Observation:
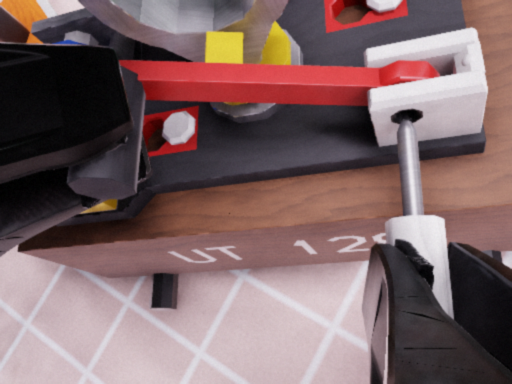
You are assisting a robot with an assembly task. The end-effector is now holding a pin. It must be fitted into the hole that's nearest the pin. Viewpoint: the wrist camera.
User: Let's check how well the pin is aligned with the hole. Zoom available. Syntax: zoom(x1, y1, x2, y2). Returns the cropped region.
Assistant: zoom(280, 70, 460, 250)
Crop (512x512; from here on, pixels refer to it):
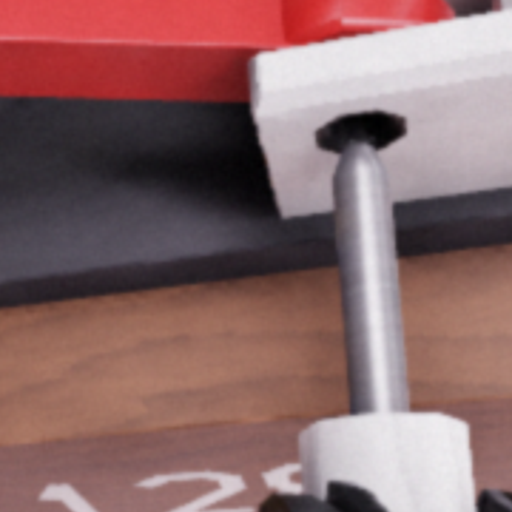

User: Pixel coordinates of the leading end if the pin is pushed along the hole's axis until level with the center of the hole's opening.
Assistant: (356, 134)

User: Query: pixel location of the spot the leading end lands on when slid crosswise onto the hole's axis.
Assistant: (361, 145)

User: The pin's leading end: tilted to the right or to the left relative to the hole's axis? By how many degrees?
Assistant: right, 2°

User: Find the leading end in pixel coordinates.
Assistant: (357, 147)

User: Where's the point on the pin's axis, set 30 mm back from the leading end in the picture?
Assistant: (384, 470)

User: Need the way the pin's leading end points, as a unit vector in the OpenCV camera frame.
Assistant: [0.00, -0.97, 0.24]

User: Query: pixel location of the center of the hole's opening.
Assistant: (360, 132)

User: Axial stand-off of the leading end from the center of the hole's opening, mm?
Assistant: 1.3 mm

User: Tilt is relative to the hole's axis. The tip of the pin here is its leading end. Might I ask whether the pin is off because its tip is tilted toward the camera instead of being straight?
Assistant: Yes

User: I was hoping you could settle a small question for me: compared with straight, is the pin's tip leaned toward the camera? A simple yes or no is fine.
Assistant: Yes
